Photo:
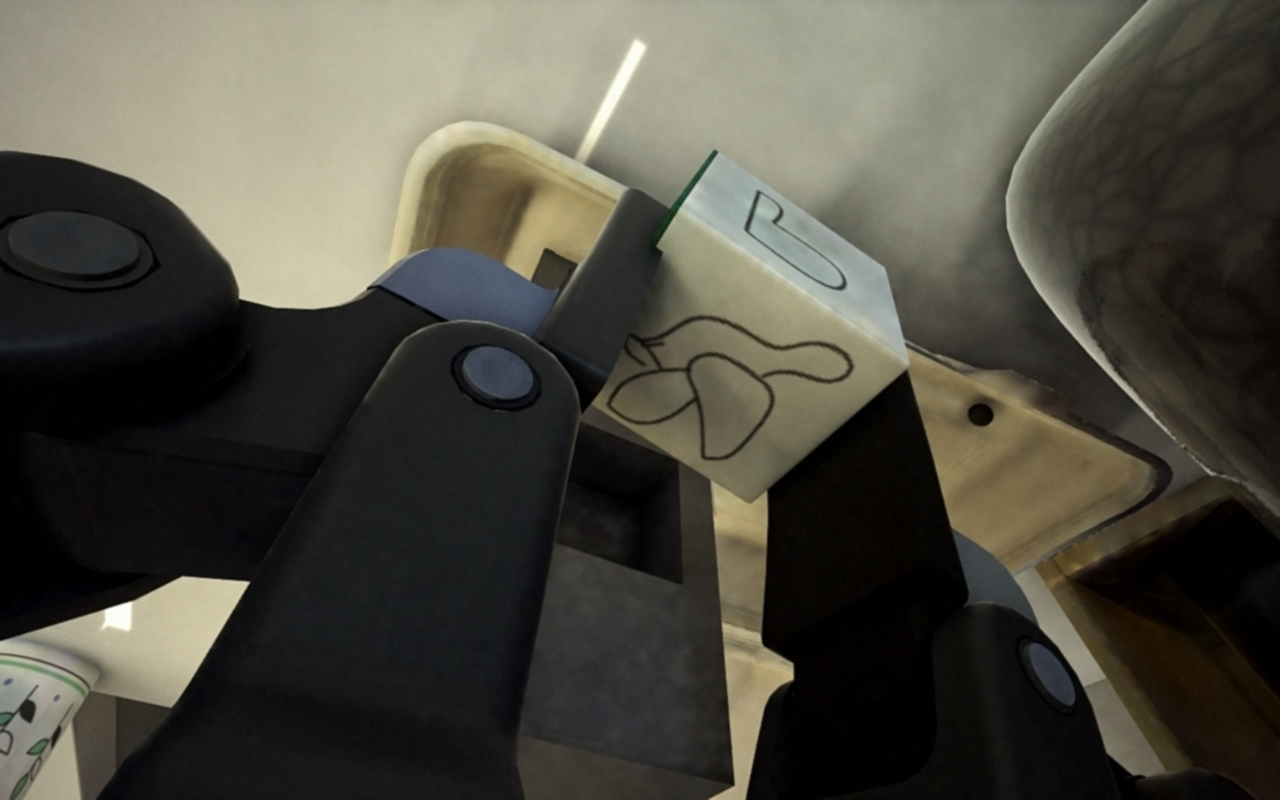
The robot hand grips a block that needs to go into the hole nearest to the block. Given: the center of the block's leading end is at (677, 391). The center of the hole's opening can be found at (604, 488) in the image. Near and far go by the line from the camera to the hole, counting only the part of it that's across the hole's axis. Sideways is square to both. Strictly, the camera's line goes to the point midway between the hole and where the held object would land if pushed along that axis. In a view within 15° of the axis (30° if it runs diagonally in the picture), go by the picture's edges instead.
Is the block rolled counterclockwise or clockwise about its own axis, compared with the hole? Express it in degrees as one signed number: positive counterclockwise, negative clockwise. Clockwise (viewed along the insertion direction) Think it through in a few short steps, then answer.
Across its leading end, its midline runs from (593, 337) to (759, 444)
Matched to the hole, that would run from (588, 349) to (759, 429)
So it's rolled about 14° clockwise
Final answer: -14
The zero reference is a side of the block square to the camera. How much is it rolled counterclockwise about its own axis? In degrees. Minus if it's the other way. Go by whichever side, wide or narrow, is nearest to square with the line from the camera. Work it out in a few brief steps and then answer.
Across its leading end, its midline runs from (593, 337) to (759, 444)
Square to the camera, that would run from (600, 330) to (756, 453)
So it's rolled about 10° counterclockwise
Final answer: 10
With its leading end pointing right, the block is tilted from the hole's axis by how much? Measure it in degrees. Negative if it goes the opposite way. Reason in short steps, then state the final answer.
Leading end at (677, 391)
20 mm back along its center line: (753, 296)
If it were straight, that would be at (749, 291)
The difference has a component of 6.0 px right
At about 7.26 px/mm, that's 6.0 / 7.26 = 0.8 mm
Its rear end leans asin(0.8 / 20) = 2° that way, so its leading end points left
Final answer: -2
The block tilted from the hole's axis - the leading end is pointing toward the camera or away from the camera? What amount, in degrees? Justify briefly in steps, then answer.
If it were straight, the block would be seen about 58° from end-on
It's seen about 56° from end-on
Its rear end leans 58 - 56 = 2° toward the camera, so its leading end points away from the camera
Final answer: away, 2 degrees
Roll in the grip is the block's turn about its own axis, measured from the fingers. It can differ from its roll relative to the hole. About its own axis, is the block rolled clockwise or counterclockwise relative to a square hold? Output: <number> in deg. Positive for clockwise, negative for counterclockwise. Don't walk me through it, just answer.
5
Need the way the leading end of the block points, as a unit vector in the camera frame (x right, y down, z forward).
[-0.48, 0.64, 0.60]
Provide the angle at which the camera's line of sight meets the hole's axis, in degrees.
46 degrees
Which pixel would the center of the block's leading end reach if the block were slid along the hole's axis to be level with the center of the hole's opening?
(608, 489)
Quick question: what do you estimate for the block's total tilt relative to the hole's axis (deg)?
3 degrees
